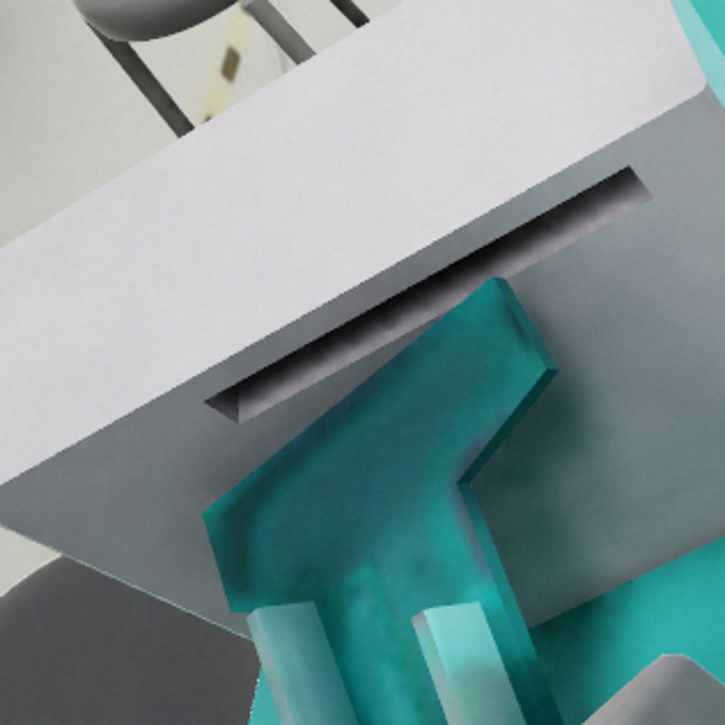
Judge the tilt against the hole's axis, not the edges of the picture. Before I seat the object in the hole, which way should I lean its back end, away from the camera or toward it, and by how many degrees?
Toward the camera, by 12 degrees.
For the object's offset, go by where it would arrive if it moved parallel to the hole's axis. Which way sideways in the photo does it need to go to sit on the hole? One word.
right
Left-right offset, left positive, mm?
9.6 mm
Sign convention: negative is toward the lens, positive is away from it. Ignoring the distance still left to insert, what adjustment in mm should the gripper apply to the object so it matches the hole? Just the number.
-9.1
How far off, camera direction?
9.1 mm too far from the camera.
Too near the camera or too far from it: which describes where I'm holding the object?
Too far from it.
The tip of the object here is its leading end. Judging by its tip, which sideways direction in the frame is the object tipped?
Left
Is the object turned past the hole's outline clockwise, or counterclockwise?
counterclockwise
